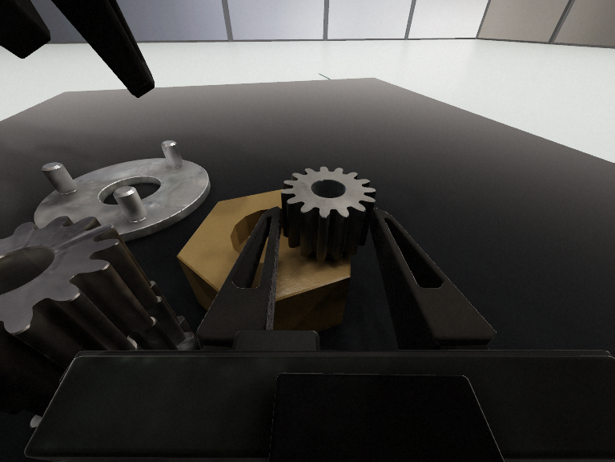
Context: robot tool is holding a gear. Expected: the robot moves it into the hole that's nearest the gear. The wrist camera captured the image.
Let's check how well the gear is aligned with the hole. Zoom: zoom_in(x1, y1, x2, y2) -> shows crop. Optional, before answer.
zoom_in(180, 100, 480, 400)
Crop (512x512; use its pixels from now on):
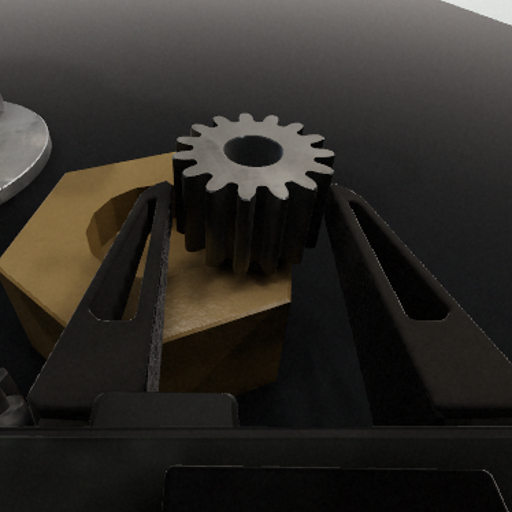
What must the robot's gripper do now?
Move the gear 27.1 mm left and 6.2 mm away from the camera. Then slide it straight in.
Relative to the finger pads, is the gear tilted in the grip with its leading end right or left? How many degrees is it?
0°
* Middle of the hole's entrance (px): (158, 225)
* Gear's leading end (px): (247, 223)
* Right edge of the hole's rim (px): (229, 223)
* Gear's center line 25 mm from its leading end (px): (253, 151)
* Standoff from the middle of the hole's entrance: 4.7 mm
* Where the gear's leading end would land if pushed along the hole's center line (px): (246, 235)
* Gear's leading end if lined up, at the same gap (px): (157, 213)
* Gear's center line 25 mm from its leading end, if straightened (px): (251, 150)
